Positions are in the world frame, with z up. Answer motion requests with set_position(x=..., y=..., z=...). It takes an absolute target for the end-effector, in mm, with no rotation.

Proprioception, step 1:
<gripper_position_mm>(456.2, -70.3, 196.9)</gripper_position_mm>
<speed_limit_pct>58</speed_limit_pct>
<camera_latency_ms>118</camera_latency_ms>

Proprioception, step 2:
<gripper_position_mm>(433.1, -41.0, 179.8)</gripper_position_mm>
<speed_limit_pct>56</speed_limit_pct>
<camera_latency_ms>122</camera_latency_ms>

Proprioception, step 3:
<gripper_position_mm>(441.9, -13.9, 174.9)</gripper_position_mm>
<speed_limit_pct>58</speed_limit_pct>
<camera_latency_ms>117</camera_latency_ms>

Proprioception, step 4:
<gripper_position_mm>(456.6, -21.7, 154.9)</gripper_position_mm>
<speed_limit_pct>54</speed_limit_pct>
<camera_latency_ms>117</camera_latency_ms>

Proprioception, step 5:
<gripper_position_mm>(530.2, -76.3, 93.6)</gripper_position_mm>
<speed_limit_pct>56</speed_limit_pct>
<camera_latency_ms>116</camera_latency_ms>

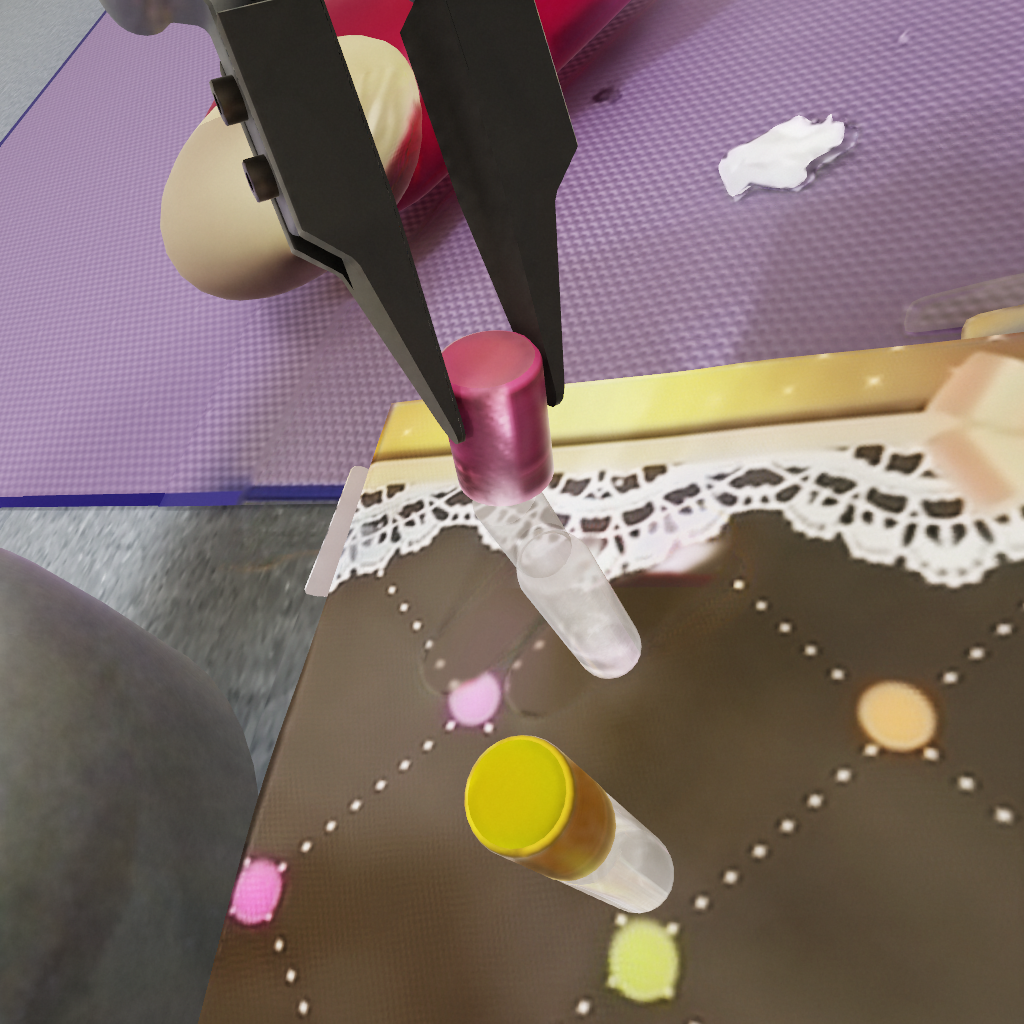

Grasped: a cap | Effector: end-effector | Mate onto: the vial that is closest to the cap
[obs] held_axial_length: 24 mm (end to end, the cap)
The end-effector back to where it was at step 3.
set_position(x=441.9, y=-13.9, z=174.9)
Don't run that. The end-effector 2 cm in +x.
set_position(x=550.2, y=-76.3, z=93.6)
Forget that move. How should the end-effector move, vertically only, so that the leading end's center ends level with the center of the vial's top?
set_position(x=530.2, y=-76.3, z=87.3)
